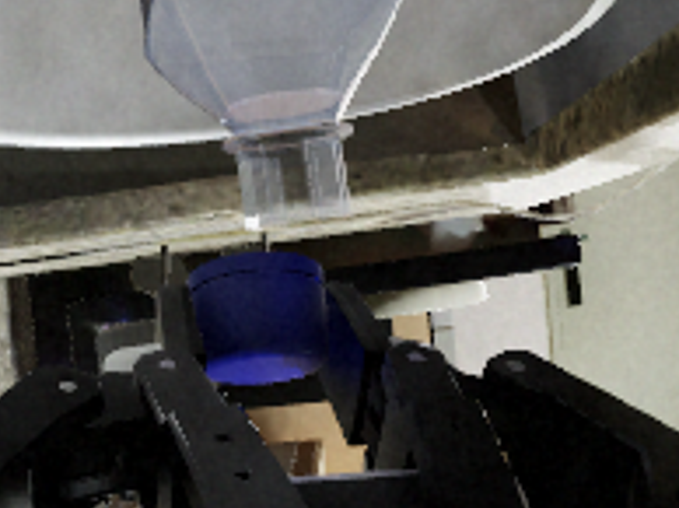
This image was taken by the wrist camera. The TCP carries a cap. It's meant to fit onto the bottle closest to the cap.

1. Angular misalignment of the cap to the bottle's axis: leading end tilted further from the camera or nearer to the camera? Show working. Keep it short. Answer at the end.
If it were straight, the cap would be seen about 90° from end-on
It's seen about 69° from end-on
Its back end leans 90 - 69 = 21° nearer to the camera, so its leading end points further from the camera
Final answer: further
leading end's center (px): (254, 278)
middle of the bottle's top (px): (299, 223)
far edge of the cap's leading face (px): (258, 300)
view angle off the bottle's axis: 86 degrees
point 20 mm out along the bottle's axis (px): (309, 307)
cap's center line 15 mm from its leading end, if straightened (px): (261, 343)
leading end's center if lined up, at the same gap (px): (305, 272)
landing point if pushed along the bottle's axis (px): (248, 228)
